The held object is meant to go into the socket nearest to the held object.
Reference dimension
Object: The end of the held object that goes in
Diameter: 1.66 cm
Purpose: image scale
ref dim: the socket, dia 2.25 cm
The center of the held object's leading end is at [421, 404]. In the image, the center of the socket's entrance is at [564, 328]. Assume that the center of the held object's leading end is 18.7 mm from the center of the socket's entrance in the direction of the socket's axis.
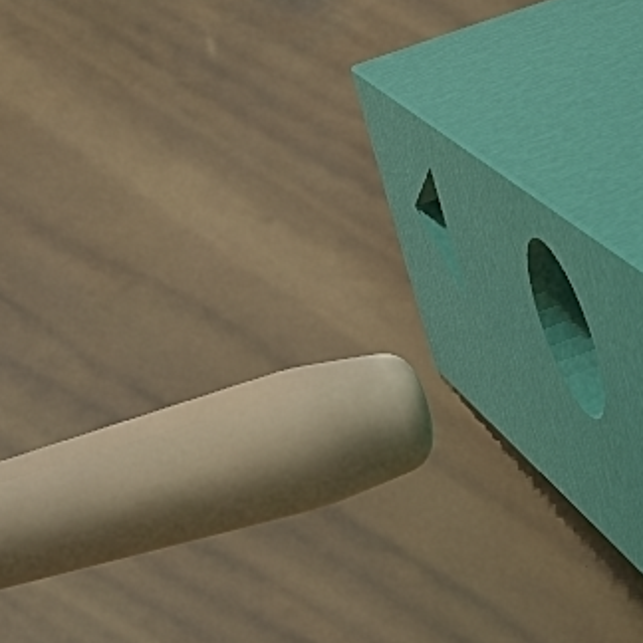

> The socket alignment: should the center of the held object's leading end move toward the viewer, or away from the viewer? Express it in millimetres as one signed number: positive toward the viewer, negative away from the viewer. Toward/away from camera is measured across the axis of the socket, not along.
2.6
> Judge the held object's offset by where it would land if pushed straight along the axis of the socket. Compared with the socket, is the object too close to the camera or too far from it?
Too far
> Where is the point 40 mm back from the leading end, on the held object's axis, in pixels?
[95, 500]
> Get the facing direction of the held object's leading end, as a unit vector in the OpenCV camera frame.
[0.95, -0.27, 0.14]
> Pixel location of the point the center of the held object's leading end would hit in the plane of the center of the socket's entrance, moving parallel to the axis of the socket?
[568, 352]
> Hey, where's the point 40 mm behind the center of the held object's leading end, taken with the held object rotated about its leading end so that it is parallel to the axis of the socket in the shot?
[100, 518]
